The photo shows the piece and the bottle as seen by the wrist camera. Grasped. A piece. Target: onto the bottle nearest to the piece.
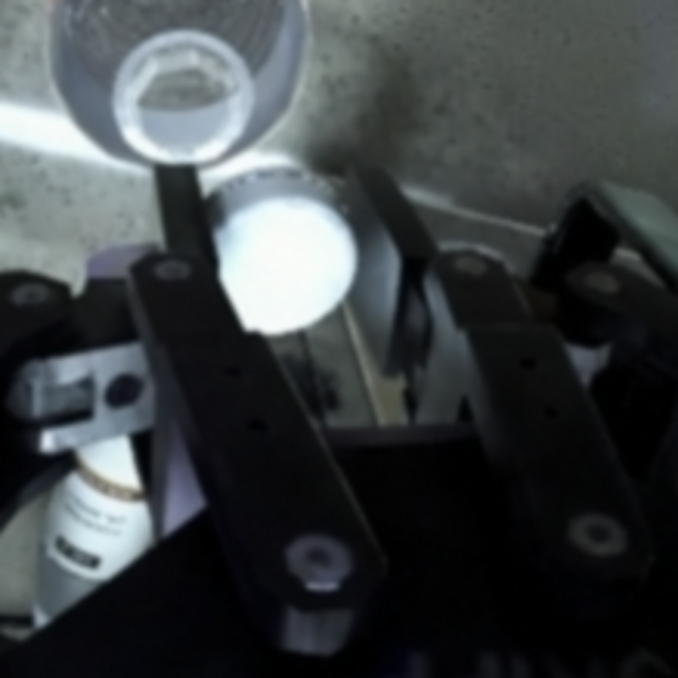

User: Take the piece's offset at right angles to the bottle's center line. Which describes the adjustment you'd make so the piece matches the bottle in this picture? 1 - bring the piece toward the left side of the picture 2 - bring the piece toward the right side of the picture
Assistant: 1

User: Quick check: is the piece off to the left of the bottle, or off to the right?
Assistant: It's off to the right.

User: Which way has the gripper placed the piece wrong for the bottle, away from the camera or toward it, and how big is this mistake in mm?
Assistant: Away from the camera, 14.3 mm.
